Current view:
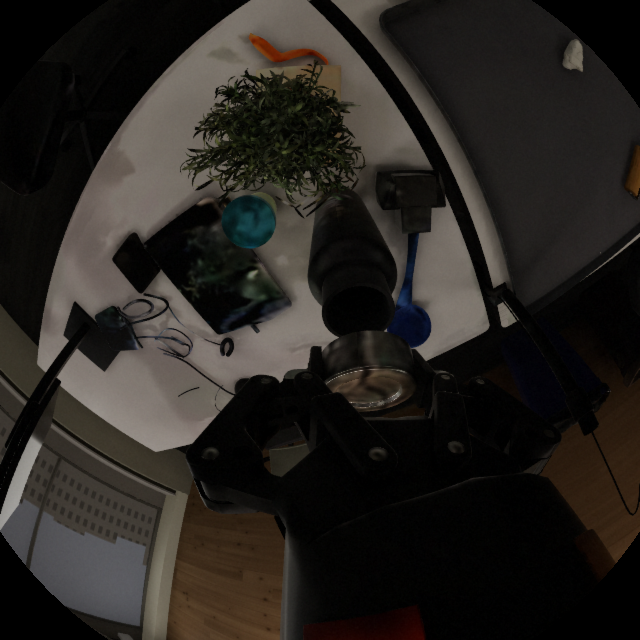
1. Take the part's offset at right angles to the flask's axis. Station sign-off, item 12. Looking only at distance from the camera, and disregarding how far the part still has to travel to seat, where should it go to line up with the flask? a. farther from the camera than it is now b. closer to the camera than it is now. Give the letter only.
b

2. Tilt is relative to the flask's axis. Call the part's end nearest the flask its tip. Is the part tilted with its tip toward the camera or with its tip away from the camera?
It's tilted 8.9° with its tip toward the camera.

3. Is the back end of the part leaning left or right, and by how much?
Left, 2.6°
